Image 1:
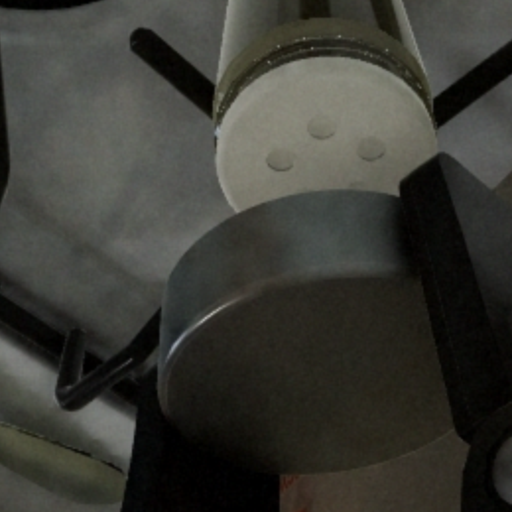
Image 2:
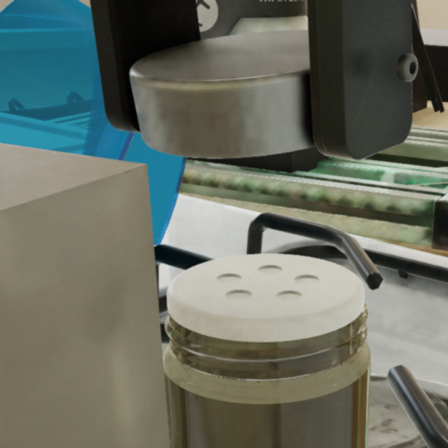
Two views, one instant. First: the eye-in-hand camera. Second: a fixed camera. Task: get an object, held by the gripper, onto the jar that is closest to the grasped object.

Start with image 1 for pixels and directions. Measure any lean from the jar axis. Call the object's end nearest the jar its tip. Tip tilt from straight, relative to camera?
8° toward the camera.
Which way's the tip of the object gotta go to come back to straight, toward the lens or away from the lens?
Away
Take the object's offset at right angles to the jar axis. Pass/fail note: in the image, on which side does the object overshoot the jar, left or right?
Left
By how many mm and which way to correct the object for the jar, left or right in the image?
2.4 mm right
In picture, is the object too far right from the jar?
No
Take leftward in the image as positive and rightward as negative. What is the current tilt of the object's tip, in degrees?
4°
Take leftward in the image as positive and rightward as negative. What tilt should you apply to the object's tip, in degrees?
-4°
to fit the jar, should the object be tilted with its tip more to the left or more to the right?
right
